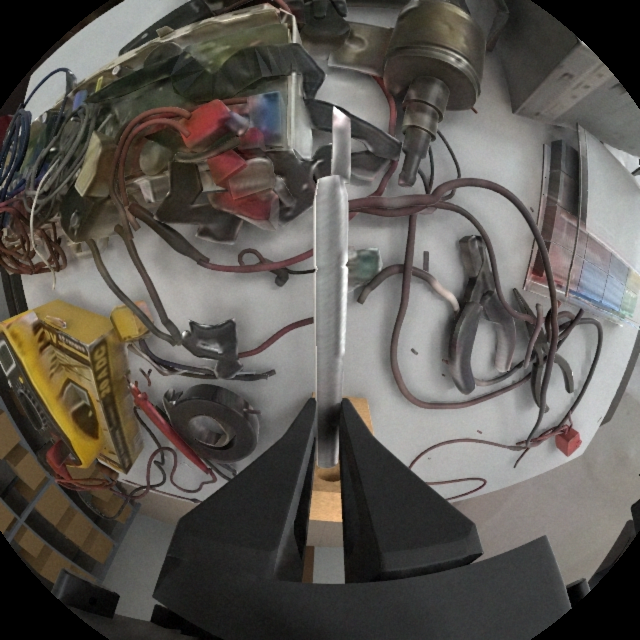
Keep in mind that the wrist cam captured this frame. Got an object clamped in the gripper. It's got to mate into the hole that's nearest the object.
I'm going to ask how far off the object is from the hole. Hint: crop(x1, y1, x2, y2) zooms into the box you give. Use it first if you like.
crop(270, 410, 380, 520)
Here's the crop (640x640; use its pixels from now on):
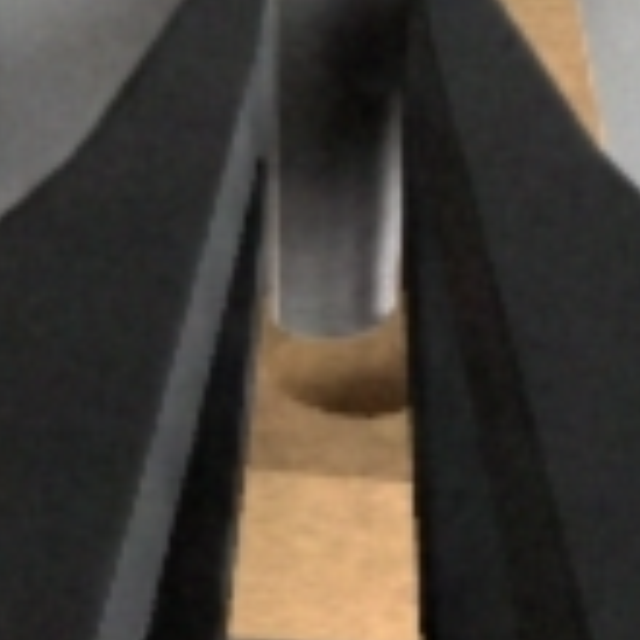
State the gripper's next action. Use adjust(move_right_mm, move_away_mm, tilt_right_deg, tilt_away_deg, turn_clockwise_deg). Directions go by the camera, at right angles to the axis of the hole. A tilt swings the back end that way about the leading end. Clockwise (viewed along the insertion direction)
adjust(3.1, 0.0, 7, 7, 0)
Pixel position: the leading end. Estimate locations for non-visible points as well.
(328, 323)
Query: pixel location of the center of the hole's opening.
(348, 373)
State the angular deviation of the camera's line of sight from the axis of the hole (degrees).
37°
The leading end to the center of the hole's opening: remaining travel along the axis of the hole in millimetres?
7 mm
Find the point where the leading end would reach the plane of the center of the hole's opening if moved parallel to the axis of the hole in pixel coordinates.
(316, 365)
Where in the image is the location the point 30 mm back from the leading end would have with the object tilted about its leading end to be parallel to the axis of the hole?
(394, 88)
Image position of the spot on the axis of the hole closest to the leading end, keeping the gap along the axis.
(362, 332)
